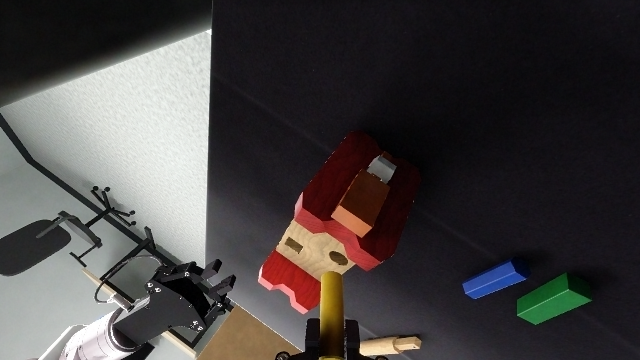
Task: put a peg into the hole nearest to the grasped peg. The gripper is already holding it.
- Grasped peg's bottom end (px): (332, 276)
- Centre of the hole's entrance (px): (338, 258)
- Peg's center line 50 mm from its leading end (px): (331, 354)
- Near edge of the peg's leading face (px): (334, 270)
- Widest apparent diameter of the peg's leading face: 21 px
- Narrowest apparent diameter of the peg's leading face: 11 px
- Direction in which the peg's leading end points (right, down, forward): [0.04, -0.67, 0.74]
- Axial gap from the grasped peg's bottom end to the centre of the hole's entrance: 16.4 mm
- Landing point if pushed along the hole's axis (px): (341, 258)
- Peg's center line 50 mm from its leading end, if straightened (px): (296, 344)
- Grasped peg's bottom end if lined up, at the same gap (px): (329, 276)
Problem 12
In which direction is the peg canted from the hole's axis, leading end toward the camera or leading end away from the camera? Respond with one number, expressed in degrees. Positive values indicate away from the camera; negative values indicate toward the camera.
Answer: 6
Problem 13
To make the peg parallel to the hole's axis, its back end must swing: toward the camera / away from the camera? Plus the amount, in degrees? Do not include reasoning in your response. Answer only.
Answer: Away, 6°
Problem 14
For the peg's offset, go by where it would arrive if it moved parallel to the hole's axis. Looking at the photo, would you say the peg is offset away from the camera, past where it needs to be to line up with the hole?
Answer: No
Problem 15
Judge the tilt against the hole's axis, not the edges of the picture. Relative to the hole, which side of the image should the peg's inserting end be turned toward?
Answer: Right
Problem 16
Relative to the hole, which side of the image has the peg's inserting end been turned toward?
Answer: Left
